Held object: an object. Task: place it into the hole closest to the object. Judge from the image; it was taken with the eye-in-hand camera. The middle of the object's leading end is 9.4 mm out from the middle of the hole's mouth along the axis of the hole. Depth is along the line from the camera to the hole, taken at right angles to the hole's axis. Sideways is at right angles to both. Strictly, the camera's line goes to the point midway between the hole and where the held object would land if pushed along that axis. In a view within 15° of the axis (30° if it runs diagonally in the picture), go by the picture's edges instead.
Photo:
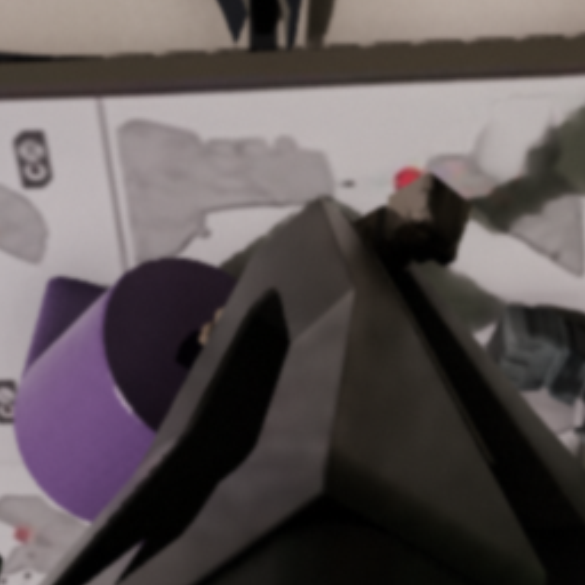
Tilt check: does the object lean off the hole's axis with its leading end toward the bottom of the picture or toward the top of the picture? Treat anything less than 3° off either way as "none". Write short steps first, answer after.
Leading end at [222, 336]
30 mm back along its center line: [362, 255]
If it were straight, that would be at [348, 234]
The difference has a component of 25.3 px toward the bottom of the picture
At about 8.2 px/mm, that's 25.3 / 8.2 = 3.1 mm
Its back end leans asin(3.1 / 30) = 6° that way, so its leading end points toward the top of the picture
So: up

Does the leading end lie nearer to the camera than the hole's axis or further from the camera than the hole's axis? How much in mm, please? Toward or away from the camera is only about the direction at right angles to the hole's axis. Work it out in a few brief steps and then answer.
Leading end at [222, 336], hole at [201, 354]
Gap along the axis ≈ 9.4 mm
Pushed straight in, it lands at [188, 363]
Its miss has a component of 15.5 px nearer to the camera
Scale that way ≈ 5.32 px/mm
Offset = 15.5 / 5.32 = 2.9 mm
So: nearer, 2.9 mm

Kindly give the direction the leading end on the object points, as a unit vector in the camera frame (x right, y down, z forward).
[-0.60, 0.35, 0.73]
